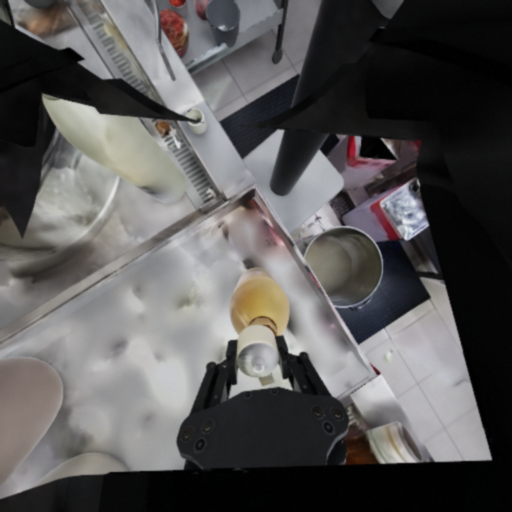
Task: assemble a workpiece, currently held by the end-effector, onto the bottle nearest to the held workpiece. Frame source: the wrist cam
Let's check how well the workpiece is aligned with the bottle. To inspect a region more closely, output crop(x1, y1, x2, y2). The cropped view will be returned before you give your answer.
crop(210, 280, 310, 380)
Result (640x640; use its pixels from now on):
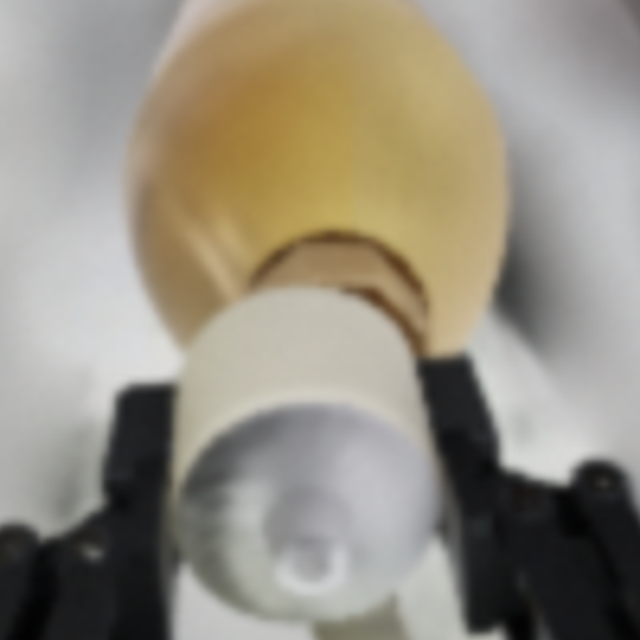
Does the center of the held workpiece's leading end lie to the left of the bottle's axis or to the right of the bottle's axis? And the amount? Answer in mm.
6.6 mm left
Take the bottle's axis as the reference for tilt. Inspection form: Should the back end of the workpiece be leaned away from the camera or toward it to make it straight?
The back end should be leaned 11° toward the camera.
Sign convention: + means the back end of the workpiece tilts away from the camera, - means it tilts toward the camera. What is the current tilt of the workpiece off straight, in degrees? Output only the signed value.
+11
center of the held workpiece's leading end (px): (297, 388)
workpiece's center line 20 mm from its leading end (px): (305, 494)
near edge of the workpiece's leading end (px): (283, 281)
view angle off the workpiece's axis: 39°
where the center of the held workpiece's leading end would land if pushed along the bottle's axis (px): (296, 373)
